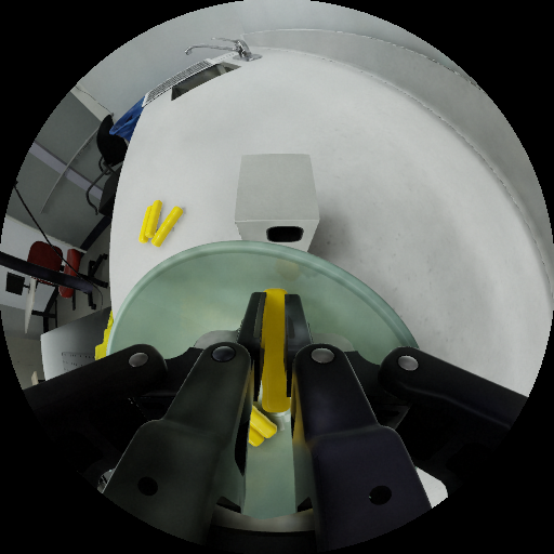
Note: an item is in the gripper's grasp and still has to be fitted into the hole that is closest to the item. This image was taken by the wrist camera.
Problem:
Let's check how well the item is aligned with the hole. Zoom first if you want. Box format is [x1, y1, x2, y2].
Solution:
[180, 180, 390, 390]
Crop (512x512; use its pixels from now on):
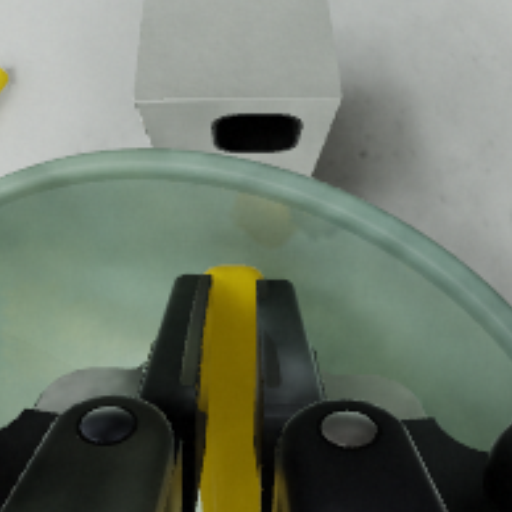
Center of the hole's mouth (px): (256, 135)
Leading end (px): (232, 270)
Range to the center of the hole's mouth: 10.0 cm
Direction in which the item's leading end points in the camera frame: [-0.01, -0.93, 0.37]
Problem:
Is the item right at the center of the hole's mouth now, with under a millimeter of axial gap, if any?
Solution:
No
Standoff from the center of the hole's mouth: 30 mm
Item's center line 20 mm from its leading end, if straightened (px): (234, 380)
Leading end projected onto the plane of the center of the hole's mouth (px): (230, 123)
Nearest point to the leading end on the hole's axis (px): (260, 274)
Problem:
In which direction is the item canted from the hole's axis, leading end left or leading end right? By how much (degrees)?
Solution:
0°
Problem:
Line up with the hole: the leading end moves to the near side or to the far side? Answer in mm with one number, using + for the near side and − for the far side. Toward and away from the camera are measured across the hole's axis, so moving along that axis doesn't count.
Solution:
-6
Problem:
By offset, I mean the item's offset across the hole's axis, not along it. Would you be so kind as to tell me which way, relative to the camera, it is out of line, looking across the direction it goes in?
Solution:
Toward the camera
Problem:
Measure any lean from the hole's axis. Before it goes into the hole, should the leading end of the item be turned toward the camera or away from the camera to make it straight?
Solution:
toward
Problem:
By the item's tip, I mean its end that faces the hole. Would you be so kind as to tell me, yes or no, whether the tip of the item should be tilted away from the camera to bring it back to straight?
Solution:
No
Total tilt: 8°
